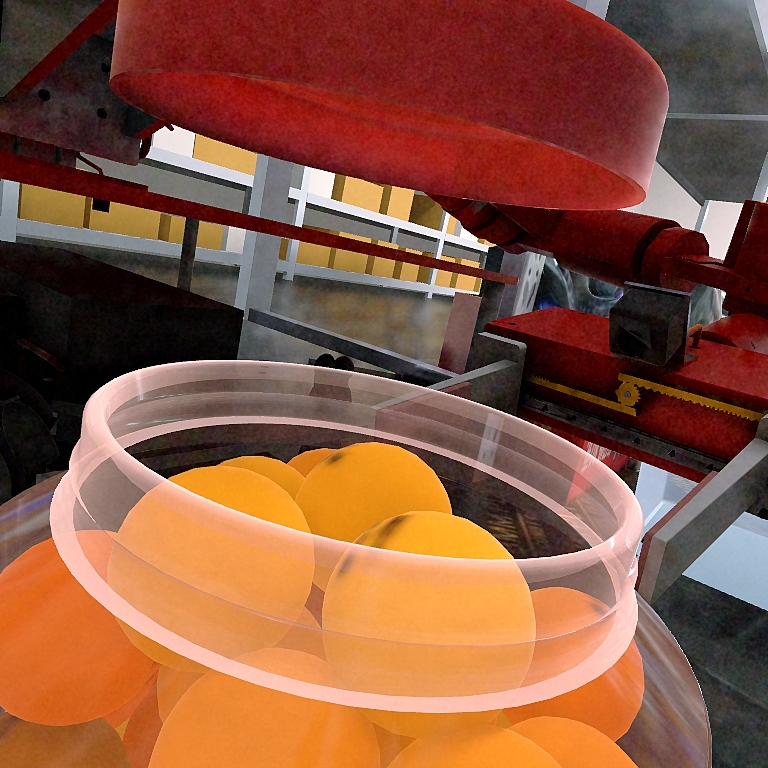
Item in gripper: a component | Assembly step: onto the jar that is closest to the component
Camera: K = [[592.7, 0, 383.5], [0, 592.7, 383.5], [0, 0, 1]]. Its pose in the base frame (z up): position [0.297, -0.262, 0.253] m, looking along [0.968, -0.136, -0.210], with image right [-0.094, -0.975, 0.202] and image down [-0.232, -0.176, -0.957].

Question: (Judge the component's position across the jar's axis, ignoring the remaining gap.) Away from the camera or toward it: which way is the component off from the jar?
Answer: away
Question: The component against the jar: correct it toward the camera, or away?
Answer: toward the camera
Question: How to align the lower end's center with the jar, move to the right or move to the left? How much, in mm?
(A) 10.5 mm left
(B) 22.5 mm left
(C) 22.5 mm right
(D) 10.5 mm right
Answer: D
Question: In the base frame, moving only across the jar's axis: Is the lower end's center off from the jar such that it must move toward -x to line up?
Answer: Yes
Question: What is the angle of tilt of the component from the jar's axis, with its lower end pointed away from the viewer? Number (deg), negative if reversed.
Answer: 1
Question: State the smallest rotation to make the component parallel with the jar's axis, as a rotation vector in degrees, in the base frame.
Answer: [1, 1, 0]
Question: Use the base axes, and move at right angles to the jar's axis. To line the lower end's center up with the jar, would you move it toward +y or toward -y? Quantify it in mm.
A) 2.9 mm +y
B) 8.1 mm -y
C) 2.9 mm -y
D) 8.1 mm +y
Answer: B
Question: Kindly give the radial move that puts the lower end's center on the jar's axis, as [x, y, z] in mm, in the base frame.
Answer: [-25.3, -8.1, 0.0]
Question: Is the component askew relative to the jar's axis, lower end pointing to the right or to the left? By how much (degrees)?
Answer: 1° right
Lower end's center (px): (383, 158)
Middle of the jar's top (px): (372, 427)
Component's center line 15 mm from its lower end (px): (394, 95)
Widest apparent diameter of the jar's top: 573 px
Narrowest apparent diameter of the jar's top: 179 px
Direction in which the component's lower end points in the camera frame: [-0.19, 0.96, 0.22]
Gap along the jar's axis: 62.8 mm
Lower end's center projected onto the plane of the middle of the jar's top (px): (337, 394)
